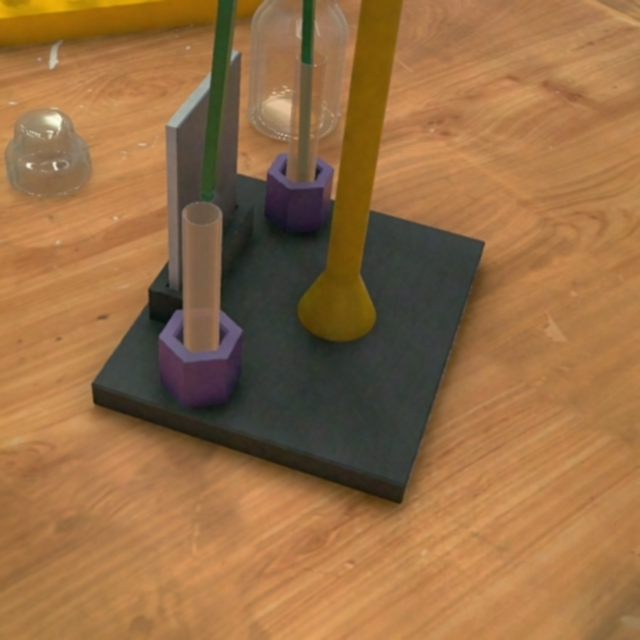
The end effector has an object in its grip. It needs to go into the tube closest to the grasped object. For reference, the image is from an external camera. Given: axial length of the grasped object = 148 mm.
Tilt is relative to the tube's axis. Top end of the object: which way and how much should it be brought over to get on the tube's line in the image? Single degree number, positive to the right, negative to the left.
-4°
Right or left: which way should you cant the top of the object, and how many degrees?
Left, 4 degrees
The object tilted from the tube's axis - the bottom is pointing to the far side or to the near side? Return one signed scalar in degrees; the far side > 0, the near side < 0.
11
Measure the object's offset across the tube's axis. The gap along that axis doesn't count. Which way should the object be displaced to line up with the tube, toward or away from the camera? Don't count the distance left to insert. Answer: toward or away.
toward
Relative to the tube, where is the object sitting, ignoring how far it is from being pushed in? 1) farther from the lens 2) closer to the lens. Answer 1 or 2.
1
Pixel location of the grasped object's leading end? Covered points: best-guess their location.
(206, 200)
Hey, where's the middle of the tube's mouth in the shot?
(202, 213)
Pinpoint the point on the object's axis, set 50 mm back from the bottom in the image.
(219, 76)
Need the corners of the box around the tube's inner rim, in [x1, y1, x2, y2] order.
[185, 203, 218, 224]
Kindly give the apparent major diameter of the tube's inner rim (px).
34 px
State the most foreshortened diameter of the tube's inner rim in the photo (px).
21 px
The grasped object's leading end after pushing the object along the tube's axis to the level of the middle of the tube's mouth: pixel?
(206, 209)
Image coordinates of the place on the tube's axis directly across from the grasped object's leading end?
(202, 204)
